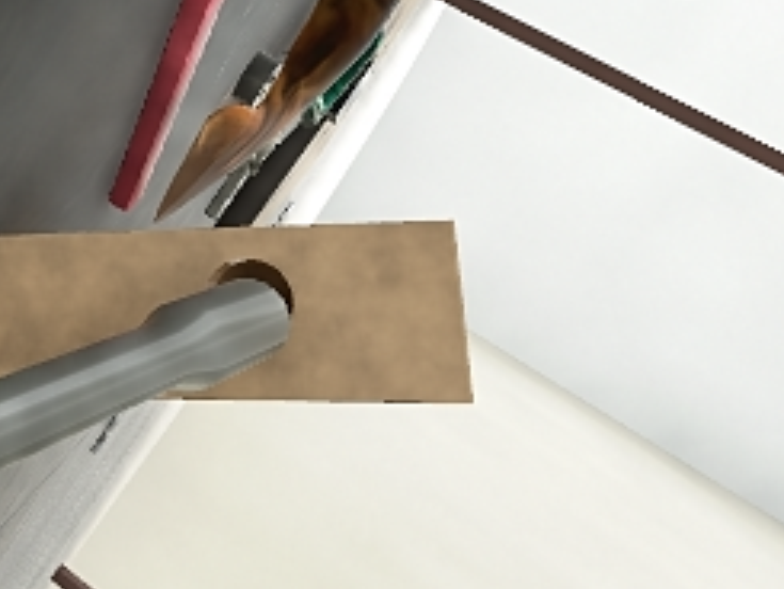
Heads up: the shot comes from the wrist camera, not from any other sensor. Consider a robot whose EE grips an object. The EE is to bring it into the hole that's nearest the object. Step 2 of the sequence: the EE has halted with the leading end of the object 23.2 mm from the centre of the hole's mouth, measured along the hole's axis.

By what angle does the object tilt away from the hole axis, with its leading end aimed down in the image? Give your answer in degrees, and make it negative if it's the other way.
-7.3

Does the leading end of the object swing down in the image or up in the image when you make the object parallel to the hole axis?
down

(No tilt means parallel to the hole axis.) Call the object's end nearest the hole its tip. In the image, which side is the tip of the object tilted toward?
Right

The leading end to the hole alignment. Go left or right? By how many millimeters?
left, 1 mm

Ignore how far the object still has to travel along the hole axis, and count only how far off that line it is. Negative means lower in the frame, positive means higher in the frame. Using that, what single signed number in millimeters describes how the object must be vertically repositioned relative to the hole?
+3 mm

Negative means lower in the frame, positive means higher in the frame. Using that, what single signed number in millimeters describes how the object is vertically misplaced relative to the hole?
-3 mm

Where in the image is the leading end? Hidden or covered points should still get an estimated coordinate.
[249, 318]

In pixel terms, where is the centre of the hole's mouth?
[248, 300]

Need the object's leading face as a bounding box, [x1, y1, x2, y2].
[211, 278, 289, 358]

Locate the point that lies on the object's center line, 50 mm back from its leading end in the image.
[117, 373]

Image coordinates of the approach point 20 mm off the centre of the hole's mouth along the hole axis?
[245, 303]

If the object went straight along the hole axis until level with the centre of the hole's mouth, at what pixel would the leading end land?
[252, 314]
